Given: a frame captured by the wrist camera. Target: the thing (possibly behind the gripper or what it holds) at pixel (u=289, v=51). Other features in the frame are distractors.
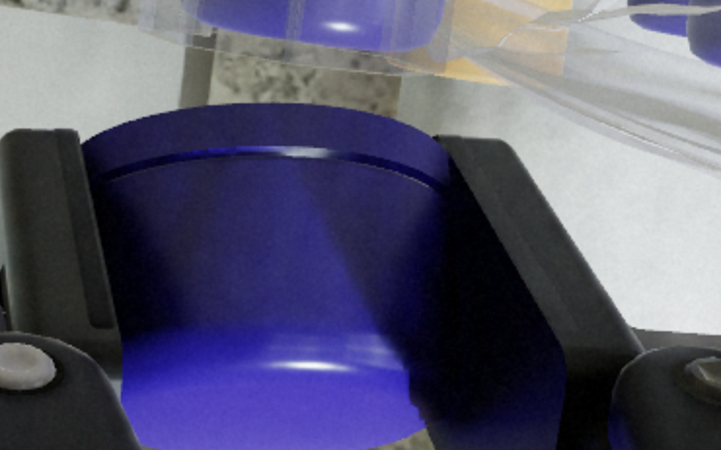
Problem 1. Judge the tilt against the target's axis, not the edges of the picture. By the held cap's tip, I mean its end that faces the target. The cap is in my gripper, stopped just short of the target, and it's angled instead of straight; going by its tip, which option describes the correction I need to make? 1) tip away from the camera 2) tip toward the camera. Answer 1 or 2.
2
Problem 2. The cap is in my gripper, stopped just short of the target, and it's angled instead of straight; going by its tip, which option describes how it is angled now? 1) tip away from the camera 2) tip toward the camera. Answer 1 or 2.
1
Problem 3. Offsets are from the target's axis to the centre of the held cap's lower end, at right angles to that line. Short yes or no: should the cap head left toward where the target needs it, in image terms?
No
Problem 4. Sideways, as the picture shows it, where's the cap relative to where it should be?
Too far left
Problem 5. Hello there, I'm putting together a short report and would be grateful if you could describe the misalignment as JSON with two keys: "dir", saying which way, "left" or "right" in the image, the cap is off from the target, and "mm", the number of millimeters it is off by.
{"dir": "left", "mm": 1.5}
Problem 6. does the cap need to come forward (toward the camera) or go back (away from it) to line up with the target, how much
back, 9.3 mm
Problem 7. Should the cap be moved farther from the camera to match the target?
Yes
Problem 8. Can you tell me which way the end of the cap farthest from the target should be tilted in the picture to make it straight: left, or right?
Left
